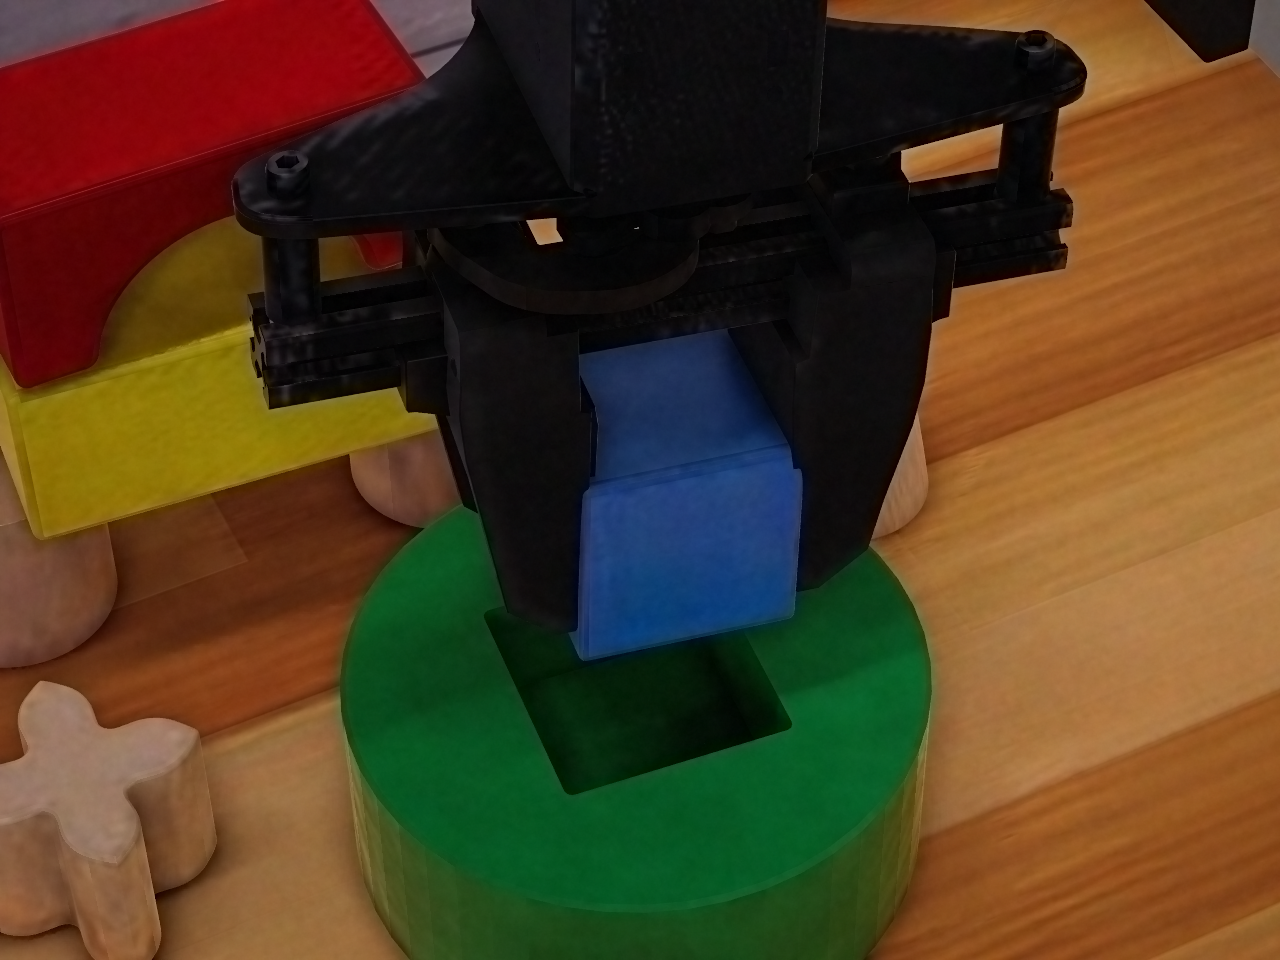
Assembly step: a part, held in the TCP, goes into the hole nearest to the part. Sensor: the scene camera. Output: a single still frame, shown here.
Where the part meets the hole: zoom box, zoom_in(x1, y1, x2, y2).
zoom_in(390, 290, 1020, 920)
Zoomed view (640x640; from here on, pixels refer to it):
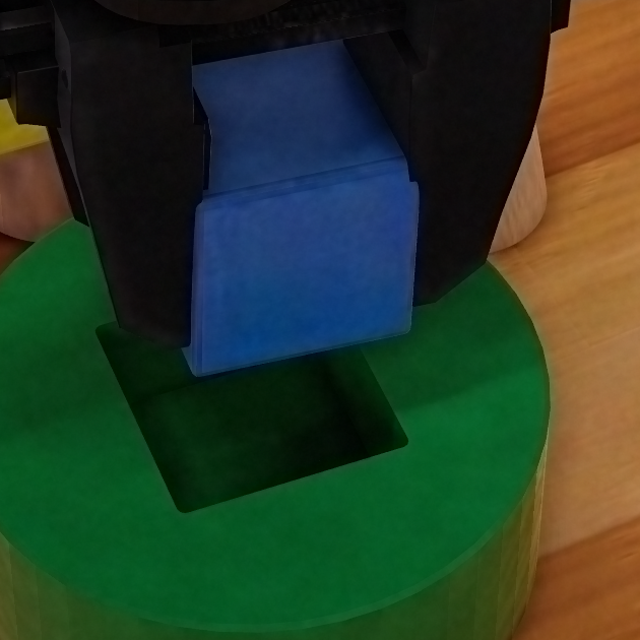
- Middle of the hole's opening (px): (249, 385)
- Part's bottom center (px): (265, 279)
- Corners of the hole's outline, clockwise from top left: (92, 327), (314, 263), (411, 444), (179, 515)
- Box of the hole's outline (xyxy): [92, 263, 411, 515]
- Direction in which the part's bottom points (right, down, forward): [-0.02, 0.76, 0.65]
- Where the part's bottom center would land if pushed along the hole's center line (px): (266, 352)
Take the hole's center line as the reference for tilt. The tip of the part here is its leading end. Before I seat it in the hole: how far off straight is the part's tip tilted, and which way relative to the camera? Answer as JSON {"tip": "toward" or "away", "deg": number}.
{"tip": "toward", "deg": 6}
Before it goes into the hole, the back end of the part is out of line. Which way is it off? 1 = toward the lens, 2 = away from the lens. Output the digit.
2
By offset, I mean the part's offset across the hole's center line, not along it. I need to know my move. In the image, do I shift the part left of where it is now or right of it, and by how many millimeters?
Left of it, 2.2 mm
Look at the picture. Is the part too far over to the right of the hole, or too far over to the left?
right
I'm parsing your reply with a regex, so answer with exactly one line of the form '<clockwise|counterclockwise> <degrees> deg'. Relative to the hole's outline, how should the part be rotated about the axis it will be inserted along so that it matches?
counterclockwise 3 deg
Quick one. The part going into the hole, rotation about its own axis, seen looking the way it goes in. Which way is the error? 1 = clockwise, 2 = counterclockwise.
1
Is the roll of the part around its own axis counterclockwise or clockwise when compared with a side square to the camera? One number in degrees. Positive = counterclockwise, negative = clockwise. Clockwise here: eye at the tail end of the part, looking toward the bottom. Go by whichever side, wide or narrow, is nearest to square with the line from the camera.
19
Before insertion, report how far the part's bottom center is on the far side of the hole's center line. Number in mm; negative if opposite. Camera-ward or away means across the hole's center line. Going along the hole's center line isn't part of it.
5.5
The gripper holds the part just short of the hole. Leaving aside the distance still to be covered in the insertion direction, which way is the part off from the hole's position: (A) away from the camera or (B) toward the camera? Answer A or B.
A
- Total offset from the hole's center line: 5.9 mm
